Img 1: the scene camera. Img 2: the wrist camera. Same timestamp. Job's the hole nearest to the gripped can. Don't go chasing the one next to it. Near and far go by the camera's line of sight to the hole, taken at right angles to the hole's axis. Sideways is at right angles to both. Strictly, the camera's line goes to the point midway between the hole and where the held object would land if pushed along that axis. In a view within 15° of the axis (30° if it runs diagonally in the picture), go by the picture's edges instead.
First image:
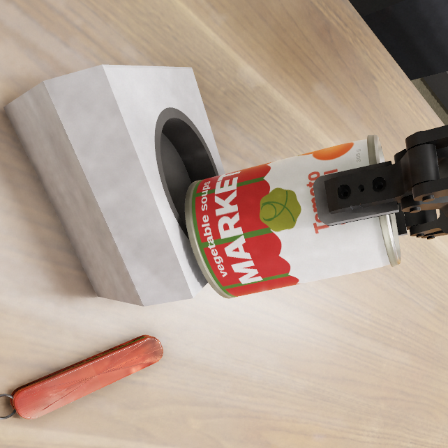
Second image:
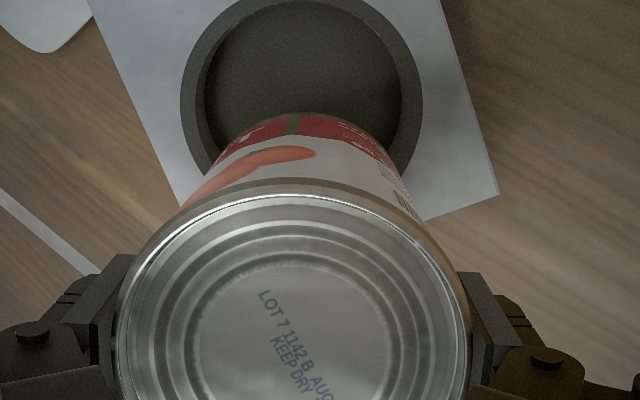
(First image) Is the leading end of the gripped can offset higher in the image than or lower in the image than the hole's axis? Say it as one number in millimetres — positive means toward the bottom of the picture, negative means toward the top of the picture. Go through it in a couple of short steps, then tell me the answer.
Leading end at [215, 241], hole at [195, 184]
Gap along the axis ≈ 4.9 mm
Pushed straight in, it lands at [207, 242]
Its miss has a component of 59.7 px toward the bottom of the picture
Scale that way ≈ 1.87 px/mm
Offset = 59.7 / 1.87 = 31.9 mm
Answer: 31.9
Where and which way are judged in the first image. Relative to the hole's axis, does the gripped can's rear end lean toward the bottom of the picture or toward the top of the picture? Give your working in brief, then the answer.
Leading end at [215, 241]
50 mm back along its center line: [298, 222]
If it were straight, that would be at [298, 225]
The difference has a component of 3.0 px toward the top of the picture
At about 1.88 px/mm, that's 3.0 / 1.88 = 1.6 mm
Its rear end leans asin(1.6 / 50) = 2° that way, so its leading end points toward the bottom of the picture
Answer: Up
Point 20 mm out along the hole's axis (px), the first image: [228, 177]
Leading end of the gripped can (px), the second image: [304, 213]
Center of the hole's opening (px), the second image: [301, 112]
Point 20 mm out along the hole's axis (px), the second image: [299, 123]
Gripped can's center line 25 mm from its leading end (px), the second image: [302, 236]
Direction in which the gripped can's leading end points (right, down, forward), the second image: [0.00, -0.25, 0.97]
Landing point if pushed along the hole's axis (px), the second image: [305, 209]
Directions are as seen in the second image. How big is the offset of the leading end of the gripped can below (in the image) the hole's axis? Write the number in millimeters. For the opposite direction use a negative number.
32.4
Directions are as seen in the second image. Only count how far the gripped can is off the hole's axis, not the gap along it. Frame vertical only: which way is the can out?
Toward the bottom
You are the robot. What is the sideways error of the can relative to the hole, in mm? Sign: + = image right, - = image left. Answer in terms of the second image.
+1.0 mm
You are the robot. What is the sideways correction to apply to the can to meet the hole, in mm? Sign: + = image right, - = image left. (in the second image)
-1.0 mm
